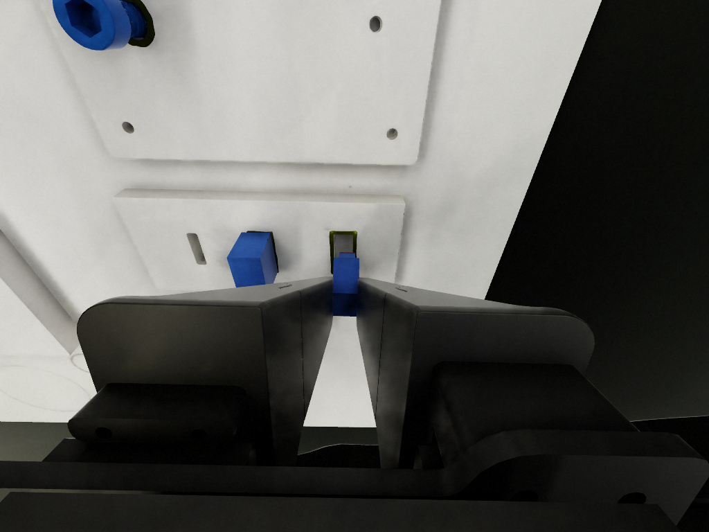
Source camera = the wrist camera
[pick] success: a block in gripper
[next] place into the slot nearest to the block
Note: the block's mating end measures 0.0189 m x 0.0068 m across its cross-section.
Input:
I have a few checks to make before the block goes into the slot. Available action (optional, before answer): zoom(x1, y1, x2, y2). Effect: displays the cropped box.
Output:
zoom(290, 180, 450, 340)
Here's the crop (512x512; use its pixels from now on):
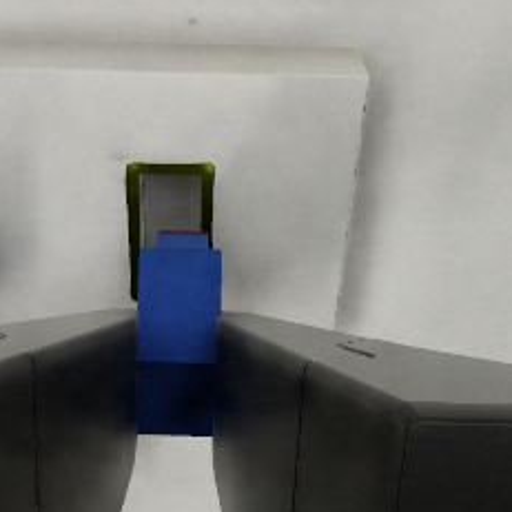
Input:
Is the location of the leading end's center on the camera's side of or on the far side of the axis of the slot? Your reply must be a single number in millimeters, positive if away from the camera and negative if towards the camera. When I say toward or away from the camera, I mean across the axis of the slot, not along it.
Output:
4.1
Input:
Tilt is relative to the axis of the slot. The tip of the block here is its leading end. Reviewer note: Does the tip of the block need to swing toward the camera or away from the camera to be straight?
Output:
The tip needs to swing 13° toward the camera.
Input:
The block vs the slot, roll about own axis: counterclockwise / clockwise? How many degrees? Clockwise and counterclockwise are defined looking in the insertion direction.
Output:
1° clockwise
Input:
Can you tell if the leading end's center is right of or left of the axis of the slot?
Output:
Right
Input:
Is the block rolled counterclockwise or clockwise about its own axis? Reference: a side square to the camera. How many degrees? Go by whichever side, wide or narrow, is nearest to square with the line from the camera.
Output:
1° counterclockwise
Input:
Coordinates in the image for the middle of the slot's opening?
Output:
[170, 237]
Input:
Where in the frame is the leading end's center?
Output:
[180, 294]
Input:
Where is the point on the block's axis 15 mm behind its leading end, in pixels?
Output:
[177, 348]
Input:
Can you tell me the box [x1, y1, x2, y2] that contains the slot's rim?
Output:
[137, 173, 202, 295]
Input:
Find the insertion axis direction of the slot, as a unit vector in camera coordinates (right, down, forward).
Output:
[0.01, -0.62, 0.79]
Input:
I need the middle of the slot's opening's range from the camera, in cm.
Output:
13.7 cm
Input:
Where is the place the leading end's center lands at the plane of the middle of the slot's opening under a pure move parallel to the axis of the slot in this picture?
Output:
[182, 261]
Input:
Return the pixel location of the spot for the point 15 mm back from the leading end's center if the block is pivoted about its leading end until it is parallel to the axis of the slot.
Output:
[177, 370]
